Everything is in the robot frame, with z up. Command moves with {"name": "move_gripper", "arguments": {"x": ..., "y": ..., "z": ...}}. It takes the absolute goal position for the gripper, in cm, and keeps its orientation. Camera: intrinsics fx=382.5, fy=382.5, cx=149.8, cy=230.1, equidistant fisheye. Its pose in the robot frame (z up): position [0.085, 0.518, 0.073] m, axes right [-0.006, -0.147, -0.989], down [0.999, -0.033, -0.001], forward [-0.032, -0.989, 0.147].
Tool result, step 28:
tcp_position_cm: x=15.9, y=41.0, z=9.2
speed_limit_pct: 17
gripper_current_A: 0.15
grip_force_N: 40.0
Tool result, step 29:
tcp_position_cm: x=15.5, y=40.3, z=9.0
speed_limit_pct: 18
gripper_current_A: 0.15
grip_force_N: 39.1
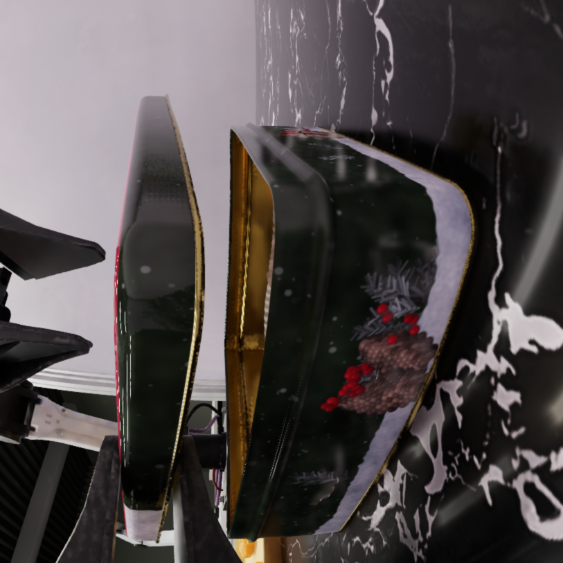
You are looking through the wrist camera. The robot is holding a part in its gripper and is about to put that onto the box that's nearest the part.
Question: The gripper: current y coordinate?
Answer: 40.3
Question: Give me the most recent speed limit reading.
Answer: 18%
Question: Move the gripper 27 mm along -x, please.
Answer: {"name": "move_gripper", "arguments": {"x": 12.8, "y": 40.3, "z": 9.0}}
